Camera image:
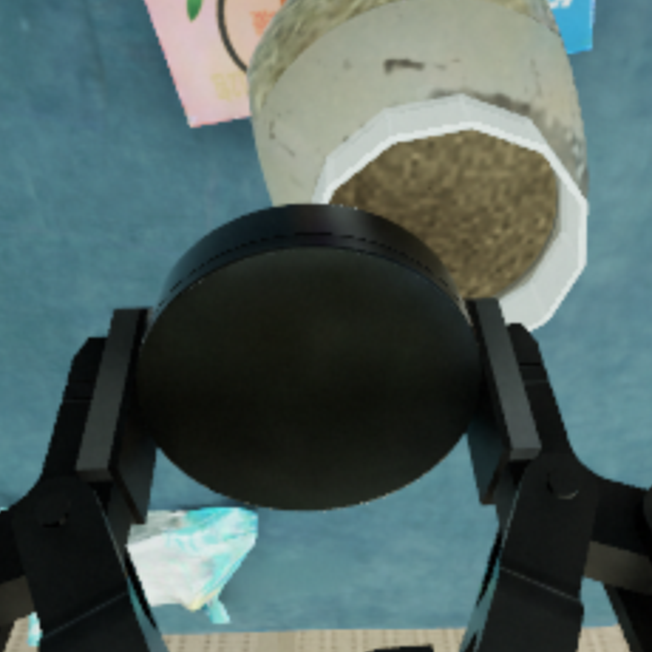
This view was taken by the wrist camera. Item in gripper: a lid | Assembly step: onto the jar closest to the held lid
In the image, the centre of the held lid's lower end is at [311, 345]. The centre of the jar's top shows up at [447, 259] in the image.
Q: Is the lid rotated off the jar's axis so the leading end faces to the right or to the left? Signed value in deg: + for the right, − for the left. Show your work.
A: Leading end at [311, 345]
10 mm back along its center line: [313, 375]
If it were straight, that would be at [310, 378]
The difference has a component of 3.0 px to the right
At about 5.05 px/mm, that's 3.0 / 5.05 = 0.6 mm
Its tail end leans asin(0.6 / 10) = 3° that way, so its leading end points to the left
Answer: -3
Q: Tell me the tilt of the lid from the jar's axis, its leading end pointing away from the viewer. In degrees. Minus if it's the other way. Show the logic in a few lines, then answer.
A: If it were straight, the lid would be seen about 41° from end-on
It's seen about 37° from end-on
Its tail end leans 41 - 37 = 4° toward the viewer, so its leading end points away from the viewer
Answer: 4
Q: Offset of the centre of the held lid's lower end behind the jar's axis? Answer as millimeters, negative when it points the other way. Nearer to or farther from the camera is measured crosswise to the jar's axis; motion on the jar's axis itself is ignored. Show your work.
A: Leading end at [311, 345], jar at [447, 259]
Gap along the axis ≈ 7.1 mm
Pushed straight on, it lands at [312, 323]
Its miss has a component of 52.2 px away from the viewer
Scale that way ≈ 3.82 px/mm
Offset = 52.2 / 3.82 = 13.7 mm
Answer: 13.7
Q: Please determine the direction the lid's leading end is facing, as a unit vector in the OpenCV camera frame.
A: [-0.09, -0.55, 0.83]
